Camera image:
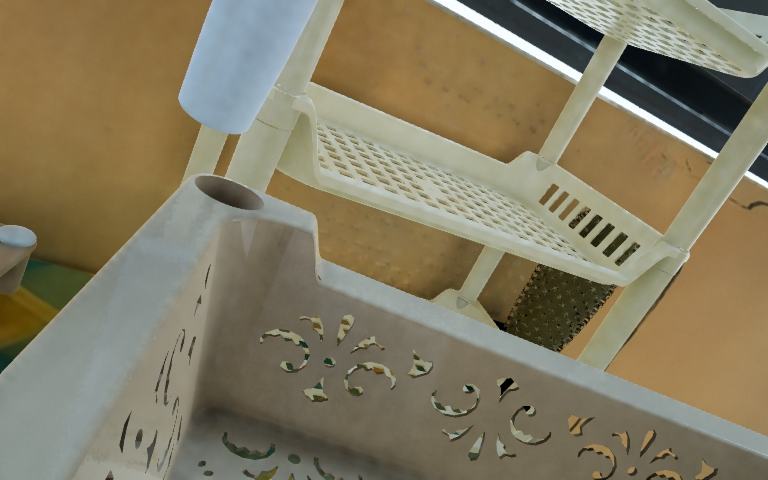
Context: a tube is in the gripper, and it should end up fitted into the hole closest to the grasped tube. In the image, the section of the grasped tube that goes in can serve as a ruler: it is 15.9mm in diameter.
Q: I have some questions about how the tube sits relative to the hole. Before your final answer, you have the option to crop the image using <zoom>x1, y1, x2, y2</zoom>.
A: <zoom>10, 0, 340, 330</zoom>
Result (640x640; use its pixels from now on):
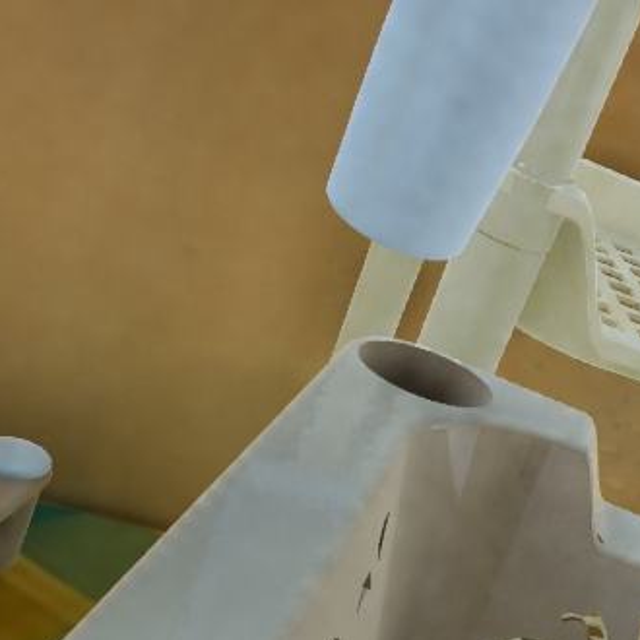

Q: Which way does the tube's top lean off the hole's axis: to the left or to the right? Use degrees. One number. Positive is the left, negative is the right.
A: -4

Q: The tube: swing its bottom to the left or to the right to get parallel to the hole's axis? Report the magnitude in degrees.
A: right, 4°

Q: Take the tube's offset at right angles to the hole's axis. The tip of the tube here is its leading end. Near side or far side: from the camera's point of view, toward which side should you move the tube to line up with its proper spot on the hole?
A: Far side

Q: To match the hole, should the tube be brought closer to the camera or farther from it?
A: Farther

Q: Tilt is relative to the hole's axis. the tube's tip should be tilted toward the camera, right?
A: yes
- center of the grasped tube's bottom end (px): (395, 220)
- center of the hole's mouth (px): (426, 374)
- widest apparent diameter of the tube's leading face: 151 px
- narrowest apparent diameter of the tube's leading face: 57 px
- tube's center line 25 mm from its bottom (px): (493, 5)
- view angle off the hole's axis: 70°
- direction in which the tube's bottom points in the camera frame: [-0.51, 0.74, 0.44]
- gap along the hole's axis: 16.8 mm
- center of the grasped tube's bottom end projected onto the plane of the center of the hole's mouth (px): (344, 357)
